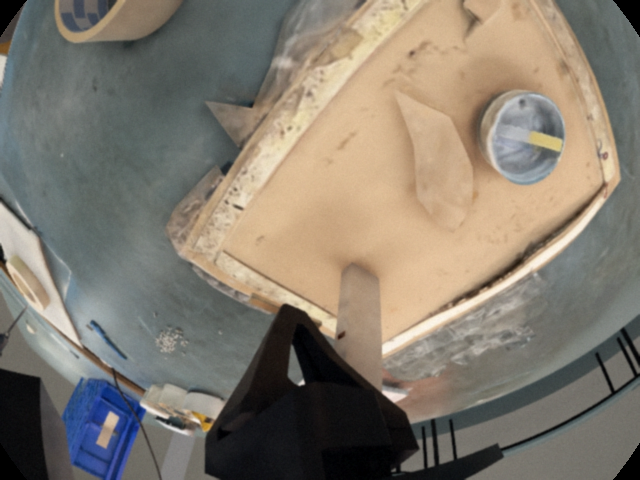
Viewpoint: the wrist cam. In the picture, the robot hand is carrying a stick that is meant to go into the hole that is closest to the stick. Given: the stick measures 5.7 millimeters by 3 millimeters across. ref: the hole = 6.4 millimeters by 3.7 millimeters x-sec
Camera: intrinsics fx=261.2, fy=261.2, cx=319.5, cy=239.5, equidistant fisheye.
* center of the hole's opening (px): (341, 335)
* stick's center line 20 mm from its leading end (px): (289, 314)
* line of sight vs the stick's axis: 58°
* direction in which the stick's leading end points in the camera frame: [0.79, 0.46, 0.40]
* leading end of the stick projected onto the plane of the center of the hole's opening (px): (341, 336)
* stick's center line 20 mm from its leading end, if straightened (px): (289, 310)
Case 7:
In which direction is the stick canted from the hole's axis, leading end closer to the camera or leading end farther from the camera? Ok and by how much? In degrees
7° farther
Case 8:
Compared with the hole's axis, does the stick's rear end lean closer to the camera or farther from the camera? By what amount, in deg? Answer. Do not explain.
7° closer
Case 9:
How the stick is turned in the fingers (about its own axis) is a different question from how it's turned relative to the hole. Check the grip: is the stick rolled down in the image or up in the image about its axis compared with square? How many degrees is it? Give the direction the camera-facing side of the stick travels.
Hard to tell from this view: probably between 15° up and 32° down. A closer look or another angle would help.
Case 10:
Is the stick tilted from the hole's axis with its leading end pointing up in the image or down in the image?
up
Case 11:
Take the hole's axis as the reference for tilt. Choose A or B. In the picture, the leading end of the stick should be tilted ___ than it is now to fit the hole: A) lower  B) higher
A
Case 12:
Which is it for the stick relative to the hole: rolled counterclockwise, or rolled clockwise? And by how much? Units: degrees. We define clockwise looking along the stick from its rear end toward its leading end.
Unclear from this view: probably between 3° clockwise and 44° counterclockwise. A closer look or another angle would help.
